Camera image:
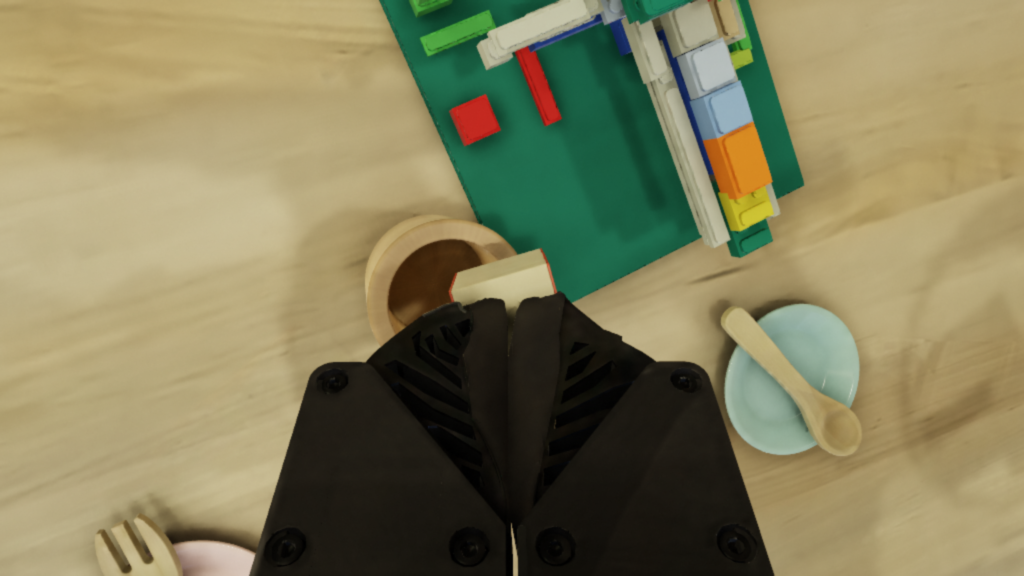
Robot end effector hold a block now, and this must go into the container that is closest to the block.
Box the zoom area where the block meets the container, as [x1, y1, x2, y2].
[320, 30, 720, 430]
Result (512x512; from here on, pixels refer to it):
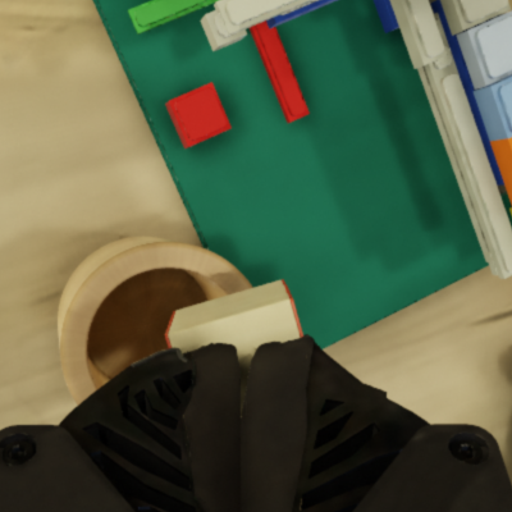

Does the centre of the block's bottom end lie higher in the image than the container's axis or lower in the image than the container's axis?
Higher

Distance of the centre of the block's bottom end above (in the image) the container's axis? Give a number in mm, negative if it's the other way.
1.9

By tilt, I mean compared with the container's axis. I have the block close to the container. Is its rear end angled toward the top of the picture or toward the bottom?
Bottom

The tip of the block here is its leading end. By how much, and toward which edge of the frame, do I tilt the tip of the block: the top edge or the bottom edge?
4° toward the bottom edge

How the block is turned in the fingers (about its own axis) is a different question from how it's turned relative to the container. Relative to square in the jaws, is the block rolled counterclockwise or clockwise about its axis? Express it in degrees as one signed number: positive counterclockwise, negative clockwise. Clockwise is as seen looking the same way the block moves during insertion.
16

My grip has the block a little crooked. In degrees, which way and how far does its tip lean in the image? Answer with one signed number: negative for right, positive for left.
-13°

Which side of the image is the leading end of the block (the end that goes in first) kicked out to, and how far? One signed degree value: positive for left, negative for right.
-13°

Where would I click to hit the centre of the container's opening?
(168, 348)

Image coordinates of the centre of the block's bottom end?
(243, 346)

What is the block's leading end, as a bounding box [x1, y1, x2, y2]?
[173, 278, 312, 411]

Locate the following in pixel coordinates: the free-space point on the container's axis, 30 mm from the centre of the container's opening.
(187, 368)

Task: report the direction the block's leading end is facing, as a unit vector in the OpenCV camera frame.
[-0.02, -0.21, 0.98]

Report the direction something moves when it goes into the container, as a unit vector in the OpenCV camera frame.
[-0.24, -0.14, 0.96]

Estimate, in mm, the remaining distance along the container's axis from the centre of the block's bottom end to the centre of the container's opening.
Unclear from nearly end-on: about 3 to 25 mm. A look from the side would settle it.

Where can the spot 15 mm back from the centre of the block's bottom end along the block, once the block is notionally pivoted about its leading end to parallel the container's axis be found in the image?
(258, 356)

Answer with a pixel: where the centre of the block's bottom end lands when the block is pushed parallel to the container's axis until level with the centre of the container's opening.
(232, 338)
